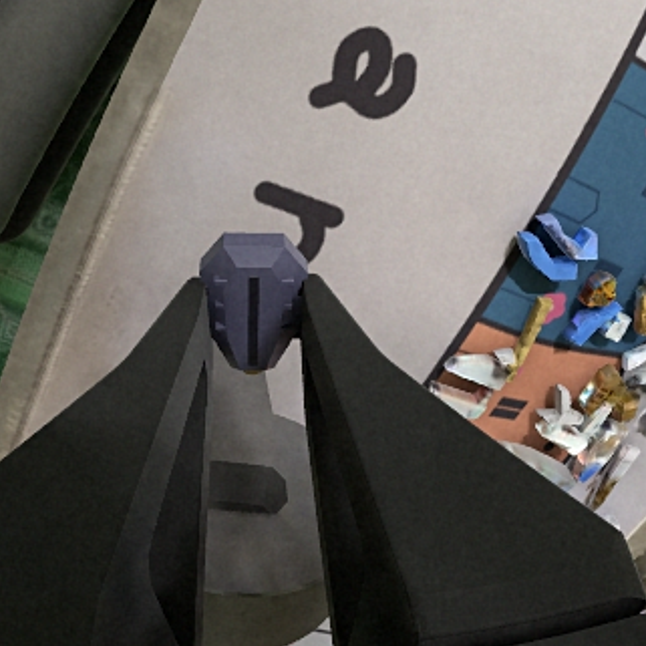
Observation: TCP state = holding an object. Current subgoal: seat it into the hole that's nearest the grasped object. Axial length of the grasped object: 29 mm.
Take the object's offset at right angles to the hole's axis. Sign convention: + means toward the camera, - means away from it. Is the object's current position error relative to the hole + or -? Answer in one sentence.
The error is +.
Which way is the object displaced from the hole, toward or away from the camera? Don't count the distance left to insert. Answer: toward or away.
toward
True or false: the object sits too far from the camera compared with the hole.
False
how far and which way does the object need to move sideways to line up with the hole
1.4 mm right
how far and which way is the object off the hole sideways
1.4 mm left
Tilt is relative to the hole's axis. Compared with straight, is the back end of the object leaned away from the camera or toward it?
Toward the camera
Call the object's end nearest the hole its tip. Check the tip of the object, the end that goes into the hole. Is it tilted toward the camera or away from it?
Away from it
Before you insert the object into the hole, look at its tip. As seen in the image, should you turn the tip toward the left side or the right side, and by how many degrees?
The left side, 7 degrees
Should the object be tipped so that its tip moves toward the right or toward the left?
Its tip should move toward the left.
